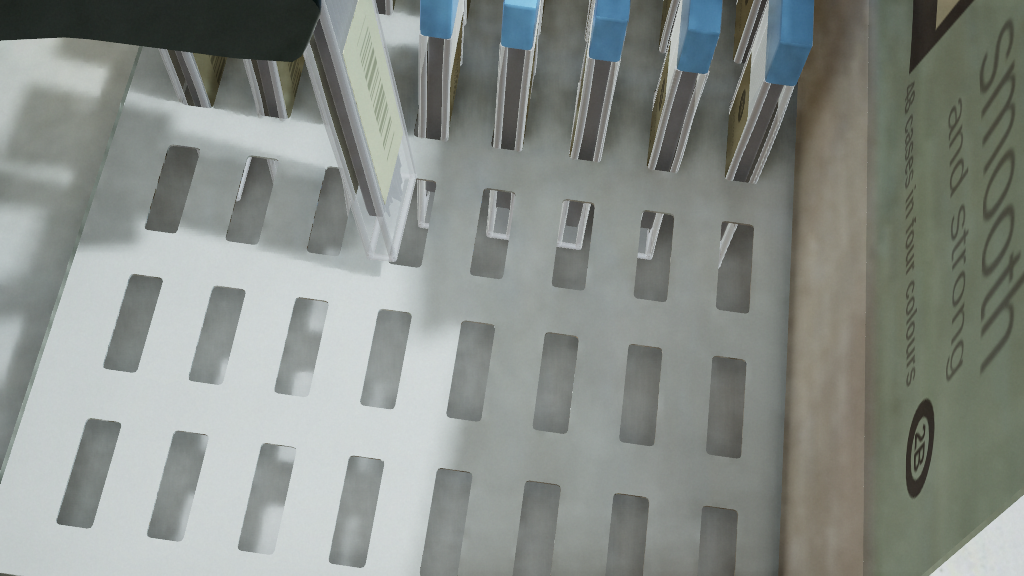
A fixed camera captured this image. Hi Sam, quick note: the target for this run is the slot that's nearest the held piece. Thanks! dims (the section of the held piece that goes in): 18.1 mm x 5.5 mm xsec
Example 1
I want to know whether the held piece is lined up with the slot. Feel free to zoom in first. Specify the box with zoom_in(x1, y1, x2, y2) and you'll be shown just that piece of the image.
zoom_in(230, 0, 650, 420)
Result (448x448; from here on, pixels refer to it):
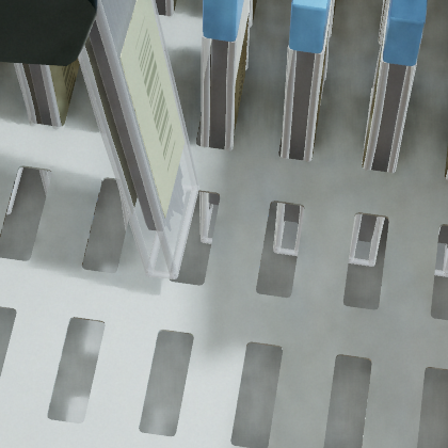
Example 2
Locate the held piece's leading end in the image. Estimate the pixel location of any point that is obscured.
[173, 232]
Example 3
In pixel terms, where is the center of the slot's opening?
[194, 236]
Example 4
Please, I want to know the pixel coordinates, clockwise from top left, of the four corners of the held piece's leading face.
[168, 184], [201, 187], [178, 281], [145, 278]
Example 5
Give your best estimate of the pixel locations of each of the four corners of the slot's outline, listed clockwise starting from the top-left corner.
[186, 187], [221, 192], [204, 286], [167, 281]
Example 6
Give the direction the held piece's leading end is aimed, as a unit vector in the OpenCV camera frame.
[0.08, 0.51, 0.86]
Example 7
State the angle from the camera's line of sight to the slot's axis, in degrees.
30°
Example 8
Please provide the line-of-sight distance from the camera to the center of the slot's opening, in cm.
22.8 cm
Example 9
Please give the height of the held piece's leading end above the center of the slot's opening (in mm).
5.2 mm
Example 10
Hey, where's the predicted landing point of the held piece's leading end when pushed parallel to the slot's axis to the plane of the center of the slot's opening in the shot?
[174, 248]
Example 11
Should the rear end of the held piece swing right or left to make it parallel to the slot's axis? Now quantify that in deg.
right, 7°
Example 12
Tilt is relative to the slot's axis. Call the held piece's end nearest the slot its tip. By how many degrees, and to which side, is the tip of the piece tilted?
7° to the right
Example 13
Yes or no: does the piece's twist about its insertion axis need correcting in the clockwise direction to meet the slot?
No
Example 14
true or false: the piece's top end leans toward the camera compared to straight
false
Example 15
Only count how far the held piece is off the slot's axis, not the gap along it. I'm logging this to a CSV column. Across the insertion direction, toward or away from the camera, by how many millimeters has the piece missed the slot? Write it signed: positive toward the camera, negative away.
2.0
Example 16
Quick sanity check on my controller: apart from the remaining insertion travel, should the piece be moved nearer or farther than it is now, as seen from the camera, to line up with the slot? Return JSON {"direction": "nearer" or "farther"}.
{"direction": "farther"}
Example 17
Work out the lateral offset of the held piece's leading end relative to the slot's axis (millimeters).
3.9 mm
